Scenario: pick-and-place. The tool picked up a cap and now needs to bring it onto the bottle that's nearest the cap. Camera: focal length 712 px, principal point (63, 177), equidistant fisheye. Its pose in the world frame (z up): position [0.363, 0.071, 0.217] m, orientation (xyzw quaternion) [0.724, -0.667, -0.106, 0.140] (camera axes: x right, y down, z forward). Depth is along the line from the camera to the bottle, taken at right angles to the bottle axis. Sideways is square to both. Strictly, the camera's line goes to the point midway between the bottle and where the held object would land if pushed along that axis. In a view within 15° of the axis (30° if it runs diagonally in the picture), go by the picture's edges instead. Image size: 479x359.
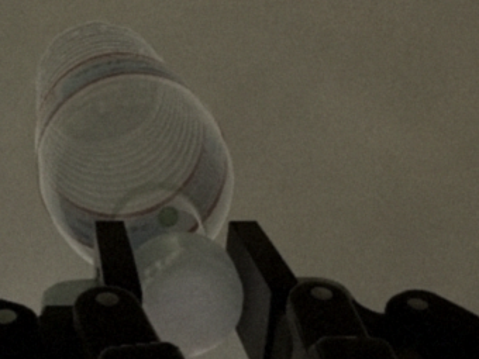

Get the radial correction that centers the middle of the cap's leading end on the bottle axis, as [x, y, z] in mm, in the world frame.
[1.8, 0.6, 0.0]

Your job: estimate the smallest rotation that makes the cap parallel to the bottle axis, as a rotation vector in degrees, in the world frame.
[1, -1, 0]

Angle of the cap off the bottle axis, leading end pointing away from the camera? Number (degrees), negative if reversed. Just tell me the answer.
+1

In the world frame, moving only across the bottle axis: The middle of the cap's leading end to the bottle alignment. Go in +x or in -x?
+x

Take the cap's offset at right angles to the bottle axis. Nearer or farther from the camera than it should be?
farther

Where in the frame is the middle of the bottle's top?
(163, 247)

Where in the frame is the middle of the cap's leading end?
(176, 285)

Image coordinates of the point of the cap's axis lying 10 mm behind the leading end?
(184, 307)

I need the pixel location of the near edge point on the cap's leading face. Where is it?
(158, 235)

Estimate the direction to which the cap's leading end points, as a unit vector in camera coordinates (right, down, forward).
[-0.02, -0.34, 0.94]

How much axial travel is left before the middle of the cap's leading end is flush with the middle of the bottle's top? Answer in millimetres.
17.0 mm

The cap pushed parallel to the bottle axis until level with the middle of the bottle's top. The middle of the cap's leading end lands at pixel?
(165, 253)
